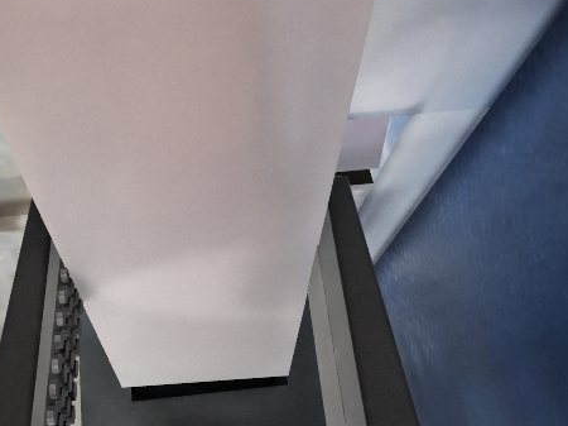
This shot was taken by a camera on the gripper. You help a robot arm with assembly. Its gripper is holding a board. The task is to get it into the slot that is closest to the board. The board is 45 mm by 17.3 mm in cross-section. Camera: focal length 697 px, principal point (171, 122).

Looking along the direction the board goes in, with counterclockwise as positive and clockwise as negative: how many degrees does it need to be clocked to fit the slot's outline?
3°
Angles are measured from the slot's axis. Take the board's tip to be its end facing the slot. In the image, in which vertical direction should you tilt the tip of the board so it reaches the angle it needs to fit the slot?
Up
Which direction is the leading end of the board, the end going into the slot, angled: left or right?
right
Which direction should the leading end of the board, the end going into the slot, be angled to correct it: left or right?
left
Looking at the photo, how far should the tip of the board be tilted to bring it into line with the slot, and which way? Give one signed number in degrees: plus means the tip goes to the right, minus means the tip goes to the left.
-5°
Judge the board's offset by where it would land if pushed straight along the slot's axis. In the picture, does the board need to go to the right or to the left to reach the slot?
It needs to go to the right.
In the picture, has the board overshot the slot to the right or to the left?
It has overshot to the left.
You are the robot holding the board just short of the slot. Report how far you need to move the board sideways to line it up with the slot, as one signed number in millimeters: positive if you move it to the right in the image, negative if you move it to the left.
+2 mm
